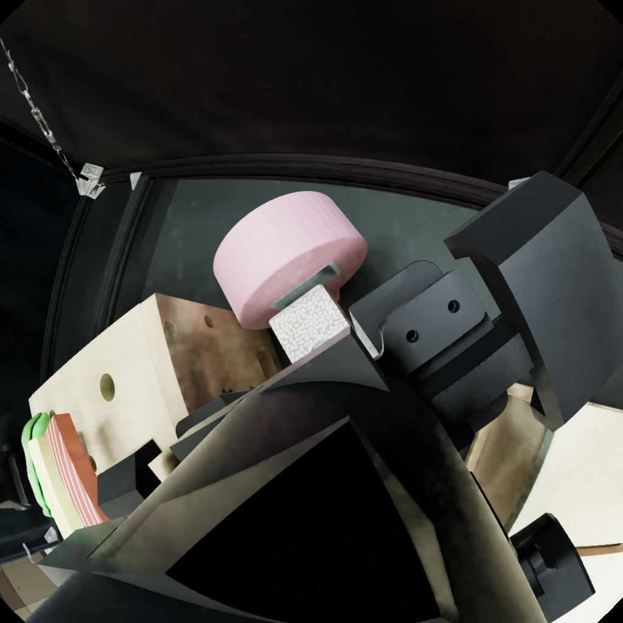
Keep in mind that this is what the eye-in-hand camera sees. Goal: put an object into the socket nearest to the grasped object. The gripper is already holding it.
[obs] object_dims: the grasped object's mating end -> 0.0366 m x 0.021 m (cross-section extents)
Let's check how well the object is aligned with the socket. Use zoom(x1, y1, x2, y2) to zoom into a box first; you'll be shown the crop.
zoom(240, 230, 390, 380)
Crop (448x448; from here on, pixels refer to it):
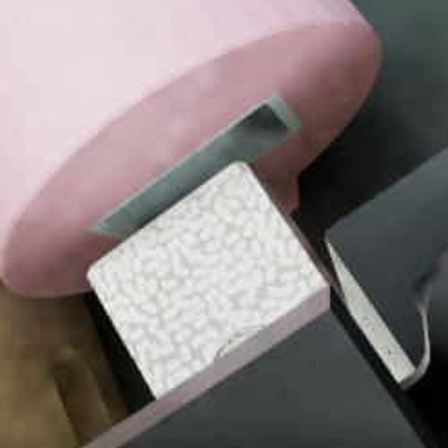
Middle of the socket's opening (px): [200, 174]
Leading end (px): [180, 226]
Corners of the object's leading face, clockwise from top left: [83, 269], [241, 155], [270, 187], [127, 288]
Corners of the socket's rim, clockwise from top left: [101, 222], [267, 101], [290, 132], [143, 237]
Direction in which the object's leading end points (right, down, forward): [-0.50, -0.79, 0.35]
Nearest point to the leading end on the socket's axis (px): [215, 197]
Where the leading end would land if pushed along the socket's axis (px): [166, 204]
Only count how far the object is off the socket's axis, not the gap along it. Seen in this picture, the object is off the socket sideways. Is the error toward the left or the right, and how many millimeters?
Toward the left, 9 mm
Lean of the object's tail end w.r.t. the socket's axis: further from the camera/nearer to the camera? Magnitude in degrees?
Nearer, 5 degrees
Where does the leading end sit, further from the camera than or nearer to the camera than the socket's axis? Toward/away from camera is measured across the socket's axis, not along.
Further
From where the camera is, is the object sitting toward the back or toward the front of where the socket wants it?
back
